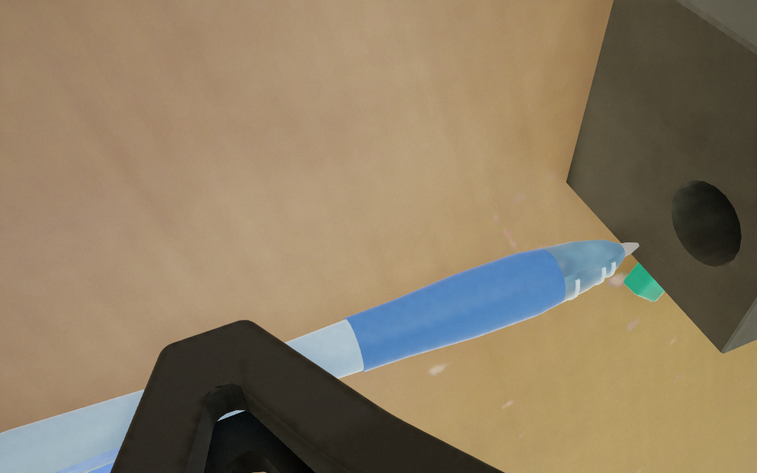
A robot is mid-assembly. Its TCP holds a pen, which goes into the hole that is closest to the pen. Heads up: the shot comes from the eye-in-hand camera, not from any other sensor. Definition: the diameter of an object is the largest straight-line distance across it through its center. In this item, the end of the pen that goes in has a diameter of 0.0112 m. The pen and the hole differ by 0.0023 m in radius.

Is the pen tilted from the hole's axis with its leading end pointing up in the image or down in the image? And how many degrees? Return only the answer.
0 deg
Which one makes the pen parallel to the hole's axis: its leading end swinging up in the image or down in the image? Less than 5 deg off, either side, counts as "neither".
neither
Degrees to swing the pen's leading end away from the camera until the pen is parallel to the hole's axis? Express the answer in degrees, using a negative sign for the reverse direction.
+1
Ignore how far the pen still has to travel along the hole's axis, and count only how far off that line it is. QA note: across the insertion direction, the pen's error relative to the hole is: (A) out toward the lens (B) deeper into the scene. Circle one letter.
B
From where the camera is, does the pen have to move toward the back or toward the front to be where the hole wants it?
front
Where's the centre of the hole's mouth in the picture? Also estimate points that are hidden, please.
(704, 223)
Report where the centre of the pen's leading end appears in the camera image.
(637, 244)
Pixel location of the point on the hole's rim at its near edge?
(736, 212)
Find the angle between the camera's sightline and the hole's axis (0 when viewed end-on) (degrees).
50 deg
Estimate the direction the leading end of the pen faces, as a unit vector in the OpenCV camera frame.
[0.92, -0.29, 0.25]
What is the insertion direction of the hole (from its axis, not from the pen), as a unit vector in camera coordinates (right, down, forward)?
[0.92, -0.29, 0.26]
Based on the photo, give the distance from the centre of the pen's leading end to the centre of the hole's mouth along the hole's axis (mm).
8.5 mm
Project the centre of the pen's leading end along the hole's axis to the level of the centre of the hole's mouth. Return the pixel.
(675, 231)
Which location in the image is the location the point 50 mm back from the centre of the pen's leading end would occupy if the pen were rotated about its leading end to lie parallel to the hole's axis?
(388, 333)
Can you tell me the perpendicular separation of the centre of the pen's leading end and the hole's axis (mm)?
8.0 mm
